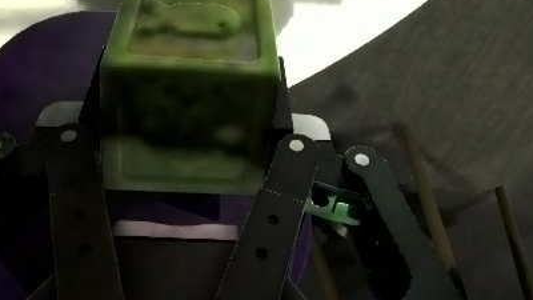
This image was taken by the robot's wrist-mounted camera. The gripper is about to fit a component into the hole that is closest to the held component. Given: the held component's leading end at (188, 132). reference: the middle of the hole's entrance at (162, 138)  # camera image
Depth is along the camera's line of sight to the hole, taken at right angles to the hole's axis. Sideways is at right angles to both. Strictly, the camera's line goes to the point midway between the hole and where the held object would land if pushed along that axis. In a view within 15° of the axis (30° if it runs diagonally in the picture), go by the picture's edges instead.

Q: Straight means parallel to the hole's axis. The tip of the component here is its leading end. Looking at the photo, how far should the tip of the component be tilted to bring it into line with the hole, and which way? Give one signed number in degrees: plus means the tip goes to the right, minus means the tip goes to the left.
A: -23°
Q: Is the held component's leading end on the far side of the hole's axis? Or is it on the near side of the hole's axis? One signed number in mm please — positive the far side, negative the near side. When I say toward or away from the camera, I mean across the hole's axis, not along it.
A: -4.4
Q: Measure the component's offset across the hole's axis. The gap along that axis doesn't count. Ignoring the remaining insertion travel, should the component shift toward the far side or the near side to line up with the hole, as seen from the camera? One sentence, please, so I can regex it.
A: It should shift toward the far side.
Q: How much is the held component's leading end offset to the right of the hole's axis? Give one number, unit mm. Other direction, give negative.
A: +6.6
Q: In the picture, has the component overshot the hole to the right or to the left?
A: It has overshot to the right.
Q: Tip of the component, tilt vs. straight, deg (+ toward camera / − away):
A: -10°
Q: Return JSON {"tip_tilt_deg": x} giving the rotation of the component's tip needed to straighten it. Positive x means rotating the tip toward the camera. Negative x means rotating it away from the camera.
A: {"tip_tilt_deg": 10}
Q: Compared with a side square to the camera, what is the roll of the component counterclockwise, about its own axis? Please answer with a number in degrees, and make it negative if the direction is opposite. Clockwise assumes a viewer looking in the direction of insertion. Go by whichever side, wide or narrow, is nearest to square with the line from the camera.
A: -1
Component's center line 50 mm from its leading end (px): (196, 26)
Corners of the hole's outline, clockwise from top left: (114, 66), (221, 111), (219, 222), (82, 174)
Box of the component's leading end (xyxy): [101, 79, 260, 197]
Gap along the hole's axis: 14.8 mm
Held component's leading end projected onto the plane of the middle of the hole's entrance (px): (170, 155)
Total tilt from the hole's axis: 25 deg
